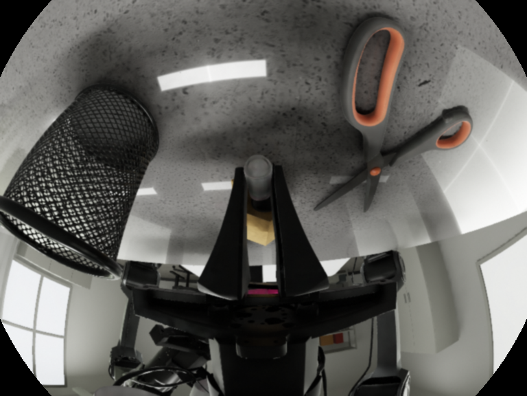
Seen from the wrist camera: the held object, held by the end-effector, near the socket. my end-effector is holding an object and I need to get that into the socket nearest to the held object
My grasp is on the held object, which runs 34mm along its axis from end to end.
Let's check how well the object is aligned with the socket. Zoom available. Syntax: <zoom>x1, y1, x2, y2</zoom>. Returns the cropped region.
<zoom>220, 130, 320, 230</zoom>
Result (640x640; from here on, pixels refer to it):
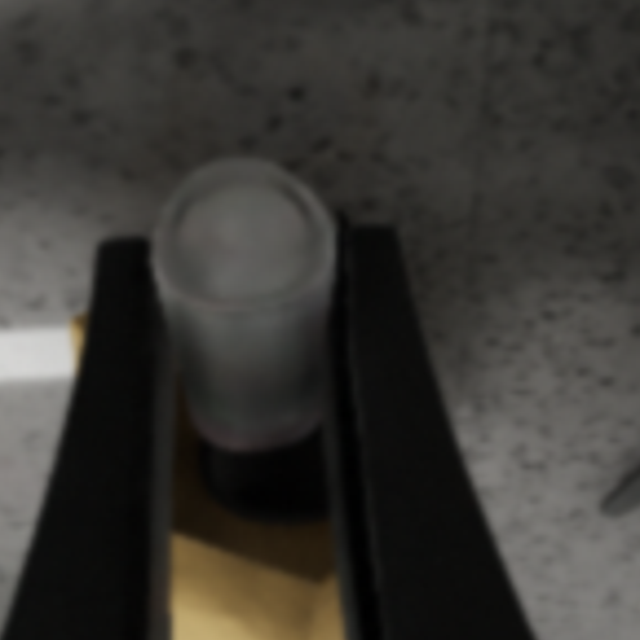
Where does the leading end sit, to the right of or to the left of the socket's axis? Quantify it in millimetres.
left, 4.3 mm
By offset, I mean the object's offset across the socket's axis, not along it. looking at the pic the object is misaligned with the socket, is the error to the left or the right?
to the left
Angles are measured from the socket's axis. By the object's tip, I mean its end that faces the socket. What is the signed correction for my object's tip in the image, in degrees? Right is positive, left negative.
-3°
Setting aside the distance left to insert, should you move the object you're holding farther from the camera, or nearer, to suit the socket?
Nearer
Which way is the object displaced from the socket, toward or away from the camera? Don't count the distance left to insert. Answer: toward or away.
away
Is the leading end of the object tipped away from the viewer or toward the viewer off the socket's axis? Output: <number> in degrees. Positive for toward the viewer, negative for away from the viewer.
-15
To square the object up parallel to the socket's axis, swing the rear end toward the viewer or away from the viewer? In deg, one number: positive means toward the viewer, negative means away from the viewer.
-15
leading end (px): (256, 389)
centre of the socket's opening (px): (290, 450)
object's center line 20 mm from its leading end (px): (248, 306)
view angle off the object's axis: 23 degrees
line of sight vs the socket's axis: 35 degrees
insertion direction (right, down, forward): [-0.06, 0.58, 0.81]
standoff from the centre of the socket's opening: 7.9 mm
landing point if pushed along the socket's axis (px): (253, 431)
